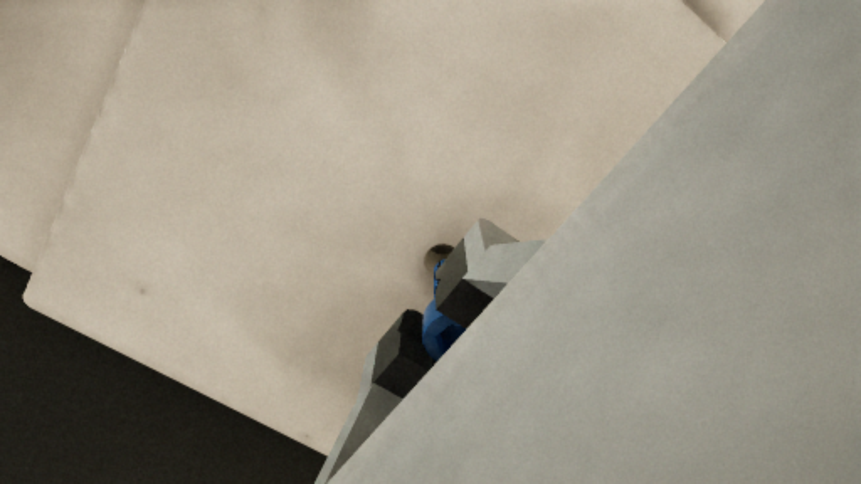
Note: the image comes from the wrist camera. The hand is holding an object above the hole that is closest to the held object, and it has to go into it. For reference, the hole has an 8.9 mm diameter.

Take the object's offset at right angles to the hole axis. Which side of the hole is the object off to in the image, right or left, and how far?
Right, 1.7 mm
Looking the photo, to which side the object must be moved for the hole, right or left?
Left
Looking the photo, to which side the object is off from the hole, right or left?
Right
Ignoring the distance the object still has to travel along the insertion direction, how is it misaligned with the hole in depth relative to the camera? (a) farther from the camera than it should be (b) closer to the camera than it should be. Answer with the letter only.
a
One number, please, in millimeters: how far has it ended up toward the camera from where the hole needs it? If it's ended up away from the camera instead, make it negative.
-2.0 mm
